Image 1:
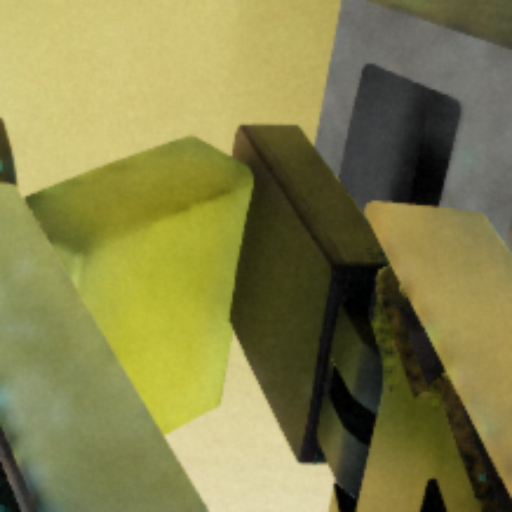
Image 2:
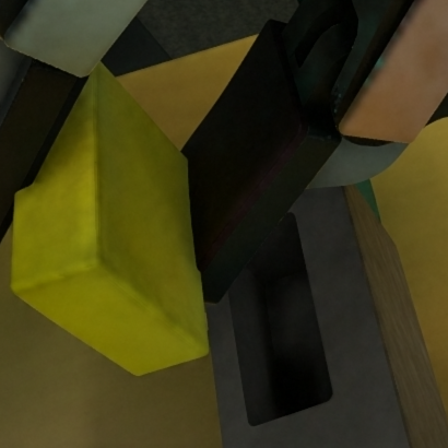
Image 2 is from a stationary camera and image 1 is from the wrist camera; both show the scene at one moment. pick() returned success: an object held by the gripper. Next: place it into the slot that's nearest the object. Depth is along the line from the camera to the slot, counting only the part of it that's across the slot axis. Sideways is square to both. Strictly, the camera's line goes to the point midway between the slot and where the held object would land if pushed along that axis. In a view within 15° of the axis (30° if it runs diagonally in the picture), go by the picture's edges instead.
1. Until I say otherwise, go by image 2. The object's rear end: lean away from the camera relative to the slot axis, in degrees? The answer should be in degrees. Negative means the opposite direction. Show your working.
Leading end at (167, 266)
20 mm back along its center line: (93, 196)
If it were straight, that would be at (93, 192)
The difference has a component of 3.3 px closer to the camera
At about 5.22 px/mm, that's 3.3 / 5.22 = 0.6 mm
Its rear end leans asin(0.6 / 20) = 2° that way, so its leading end points farther from the camera
Answer: -2
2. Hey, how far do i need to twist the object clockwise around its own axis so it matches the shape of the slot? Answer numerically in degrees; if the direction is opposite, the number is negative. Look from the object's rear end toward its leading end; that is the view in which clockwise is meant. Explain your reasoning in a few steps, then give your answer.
Across its leading end, its midline runs from (131, 279) to (203, 252)
Matched to the slot, that would run from (131, 280) to (203, 251)
So it's rolled about 2° clockwise
Answer: -2
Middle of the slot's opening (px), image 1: (382, 213)
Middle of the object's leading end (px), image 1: (208, 271)
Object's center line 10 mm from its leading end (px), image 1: (149, 299)
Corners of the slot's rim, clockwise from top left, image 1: (361, 60), (464, 98), (402, 358), (312, 311)
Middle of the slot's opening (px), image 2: (272, 311)
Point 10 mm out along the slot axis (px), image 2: (245, 282)
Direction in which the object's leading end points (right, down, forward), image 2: [0.40, 0.60, 0.69]
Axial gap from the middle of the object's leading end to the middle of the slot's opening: 24.5 mm
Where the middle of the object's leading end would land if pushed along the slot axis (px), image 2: (241, 339)
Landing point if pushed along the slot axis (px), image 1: (338, 214)
